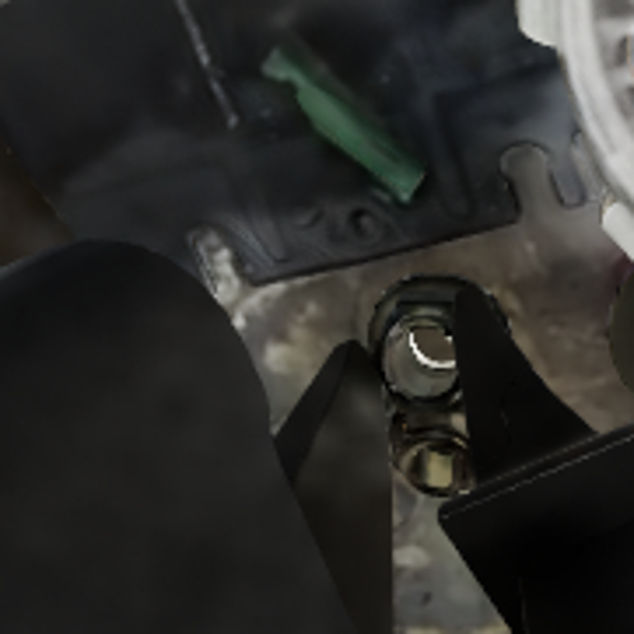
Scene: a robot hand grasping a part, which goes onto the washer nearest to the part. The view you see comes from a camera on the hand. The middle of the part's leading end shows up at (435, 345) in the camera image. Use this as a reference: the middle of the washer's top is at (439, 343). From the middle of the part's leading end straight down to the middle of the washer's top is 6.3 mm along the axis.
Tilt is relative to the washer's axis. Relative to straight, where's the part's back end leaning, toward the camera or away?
It's leaning toward the camera.
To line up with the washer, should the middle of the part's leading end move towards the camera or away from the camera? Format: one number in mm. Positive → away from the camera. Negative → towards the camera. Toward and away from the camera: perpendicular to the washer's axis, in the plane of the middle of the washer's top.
3.4
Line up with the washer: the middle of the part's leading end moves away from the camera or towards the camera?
away
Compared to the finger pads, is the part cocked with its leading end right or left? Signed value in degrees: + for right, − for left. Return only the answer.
0
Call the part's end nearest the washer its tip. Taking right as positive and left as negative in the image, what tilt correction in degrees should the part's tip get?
-6°
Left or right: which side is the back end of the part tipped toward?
Left
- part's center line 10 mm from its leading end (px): (425, 362)
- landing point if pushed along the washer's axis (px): (440, 327)
